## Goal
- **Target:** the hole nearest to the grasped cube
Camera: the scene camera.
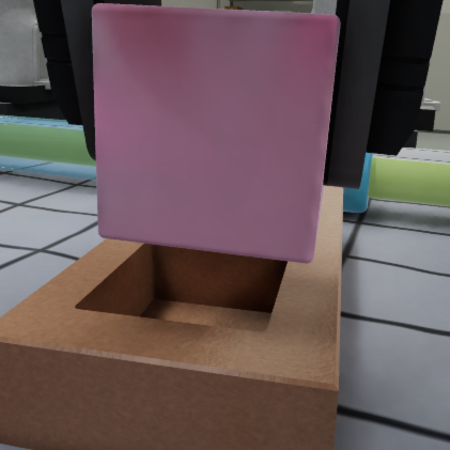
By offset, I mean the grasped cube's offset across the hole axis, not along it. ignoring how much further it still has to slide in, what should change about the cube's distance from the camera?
make it farther

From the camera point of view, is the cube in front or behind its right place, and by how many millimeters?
In front, 10.2 mm

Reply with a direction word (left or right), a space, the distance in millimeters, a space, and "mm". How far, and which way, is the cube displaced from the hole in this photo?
right 5.8 mm

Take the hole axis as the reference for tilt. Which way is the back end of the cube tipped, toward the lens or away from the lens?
Toward the lens

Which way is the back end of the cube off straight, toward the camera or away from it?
Toward the camera, by 2°.

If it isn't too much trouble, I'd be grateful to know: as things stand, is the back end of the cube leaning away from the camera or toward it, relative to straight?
Toward
